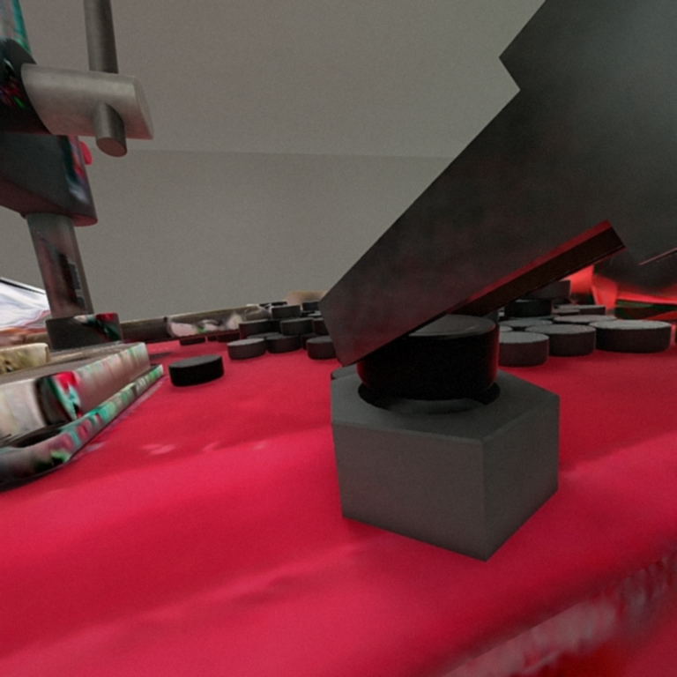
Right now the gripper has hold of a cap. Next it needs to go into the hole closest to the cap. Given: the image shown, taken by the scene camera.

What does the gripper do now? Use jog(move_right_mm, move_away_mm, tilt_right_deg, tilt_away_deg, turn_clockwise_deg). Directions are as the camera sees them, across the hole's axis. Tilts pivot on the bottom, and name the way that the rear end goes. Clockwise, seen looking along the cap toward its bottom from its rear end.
jog(0.3, 0.1, -3, 2, 0)
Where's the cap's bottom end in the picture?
(422, 374)
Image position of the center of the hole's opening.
(423, 385)
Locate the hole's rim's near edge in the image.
(425, 414)
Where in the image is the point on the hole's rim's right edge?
(498, 385)
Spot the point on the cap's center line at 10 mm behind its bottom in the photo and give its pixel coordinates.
(422, 337)
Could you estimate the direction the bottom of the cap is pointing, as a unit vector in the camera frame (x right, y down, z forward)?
[0.06, 0.98, 0.20]
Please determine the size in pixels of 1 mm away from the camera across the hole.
1.3
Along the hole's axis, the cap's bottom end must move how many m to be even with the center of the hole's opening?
0.0032 m
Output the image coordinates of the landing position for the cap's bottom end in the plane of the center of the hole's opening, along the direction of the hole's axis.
(422, 386)
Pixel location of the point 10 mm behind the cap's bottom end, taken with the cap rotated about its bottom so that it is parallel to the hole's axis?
(420, 337)
